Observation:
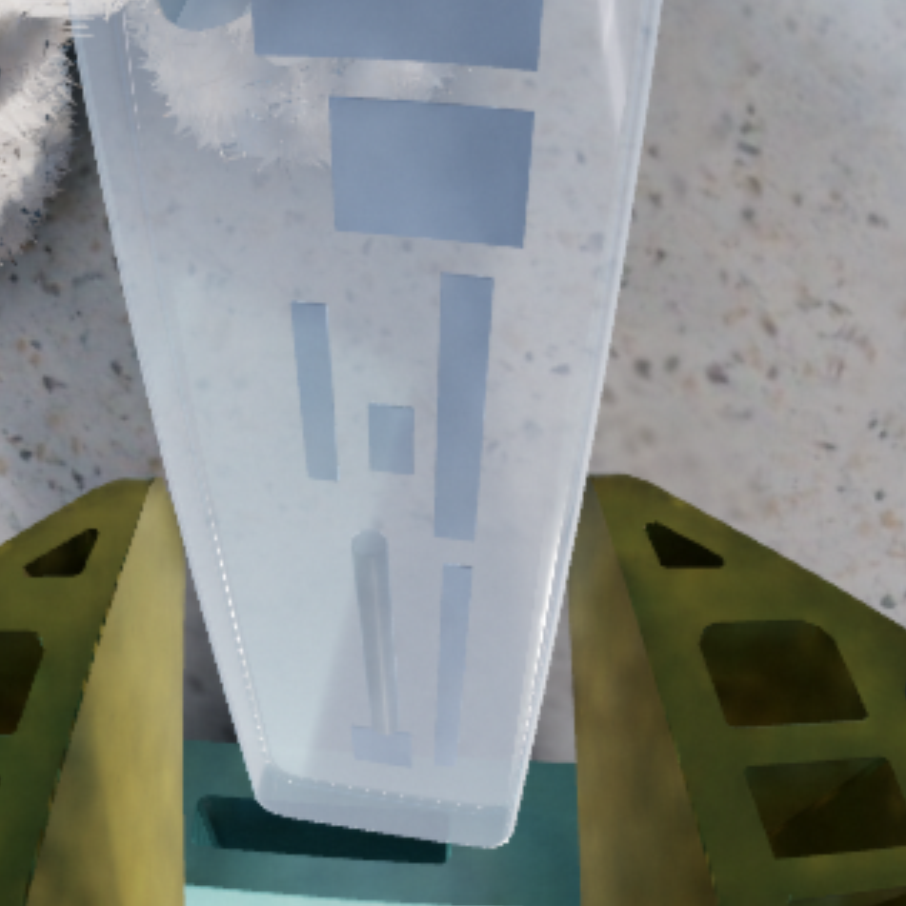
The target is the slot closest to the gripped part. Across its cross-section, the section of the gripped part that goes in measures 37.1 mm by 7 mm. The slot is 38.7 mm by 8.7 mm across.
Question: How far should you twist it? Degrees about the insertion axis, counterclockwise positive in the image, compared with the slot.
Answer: +6
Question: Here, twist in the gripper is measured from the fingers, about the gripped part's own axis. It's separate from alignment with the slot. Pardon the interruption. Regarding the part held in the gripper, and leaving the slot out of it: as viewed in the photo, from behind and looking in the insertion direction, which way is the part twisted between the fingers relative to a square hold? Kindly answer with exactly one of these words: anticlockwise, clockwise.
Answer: clockwise
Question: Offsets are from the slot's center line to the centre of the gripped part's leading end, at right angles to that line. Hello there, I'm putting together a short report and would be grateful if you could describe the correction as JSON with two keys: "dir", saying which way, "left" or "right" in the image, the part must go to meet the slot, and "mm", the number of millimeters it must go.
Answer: {"dir": "left", "mm": 9.7}
